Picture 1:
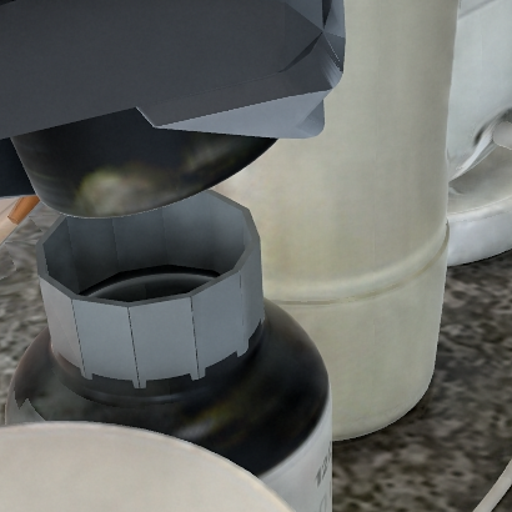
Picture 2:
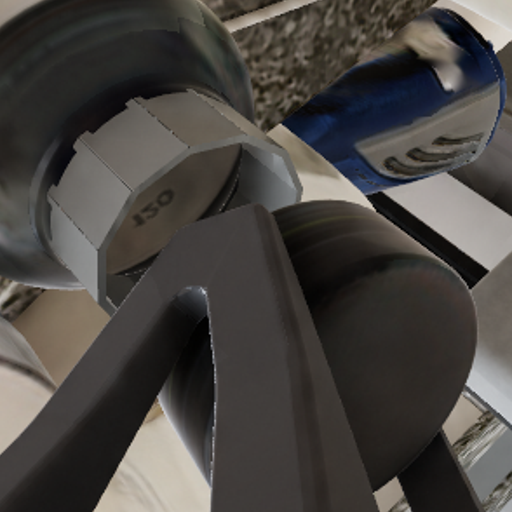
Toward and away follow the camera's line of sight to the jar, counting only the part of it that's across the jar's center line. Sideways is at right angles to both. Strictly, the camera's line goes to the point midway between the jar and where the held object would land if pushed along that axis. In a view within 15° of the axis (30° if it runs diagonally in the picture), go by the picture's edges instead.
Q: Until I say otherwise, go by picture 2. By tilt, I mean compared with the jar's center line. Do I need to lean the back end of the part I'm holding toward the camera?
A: No.
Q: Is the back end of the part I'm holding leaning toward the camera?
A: Yes.
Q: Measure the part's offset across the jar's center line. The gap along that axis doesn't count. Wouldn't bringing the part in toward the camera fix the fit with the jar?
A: Yes
